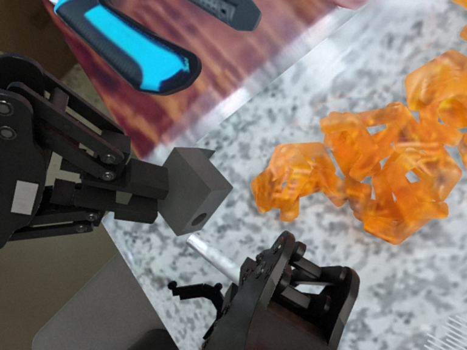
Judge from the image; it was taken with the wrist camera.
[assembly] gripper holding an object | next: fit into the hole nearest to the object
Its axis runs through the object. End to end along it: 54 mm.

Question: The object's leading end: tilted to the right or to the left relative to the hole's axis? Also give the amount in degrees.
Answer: 13° left
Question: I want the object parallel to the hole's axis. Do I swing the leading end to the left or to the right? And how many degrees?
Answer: 13° right
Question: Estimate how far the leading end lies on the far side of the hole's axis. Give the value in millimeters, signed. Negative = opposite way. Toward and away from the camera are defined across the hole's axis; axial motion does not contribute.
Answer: 1.0
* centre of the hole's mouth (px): [199, 219]
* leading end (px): [191, 238]
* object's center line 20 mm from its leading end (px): [220, 261]
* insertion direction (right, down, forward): [-0.62, -0.68, 0.38]
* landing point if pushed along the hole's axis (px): [185, 231]
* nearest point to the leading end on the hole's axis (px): [204, 226]
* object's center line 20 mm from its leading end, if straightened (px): [213, 268]
